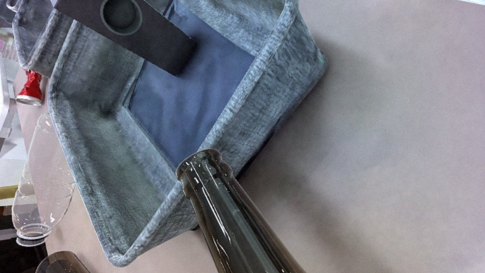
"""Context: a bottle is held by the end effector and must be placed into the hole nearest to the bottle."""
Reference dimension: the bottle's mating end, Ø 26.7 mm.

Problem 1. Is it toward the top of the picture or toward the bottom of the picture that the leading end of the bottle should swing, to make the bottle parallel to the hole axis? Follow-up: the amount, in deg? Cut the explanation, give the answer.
Down, 12.7 degrees

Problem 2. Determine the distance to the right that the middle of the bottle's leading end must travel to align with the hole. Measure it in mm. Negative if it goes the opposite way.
18

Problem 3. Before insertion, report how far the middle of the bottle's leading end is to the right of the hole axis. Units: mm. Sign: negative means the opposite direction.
-18

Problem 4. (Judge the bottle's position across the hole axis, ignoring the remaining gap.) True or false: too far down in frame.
True
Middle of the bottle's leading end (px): (196, 161)
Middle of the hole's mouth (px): (122, 16)
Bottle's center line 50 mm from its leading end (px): (246, 250)
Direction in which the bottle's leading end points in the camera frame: [-0.52, -0.78, 0.33]
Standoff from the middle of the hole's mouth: 178 mm
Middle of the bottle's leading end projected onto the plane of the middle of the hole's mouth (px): (106, 29)
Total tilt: 12.9 degrees
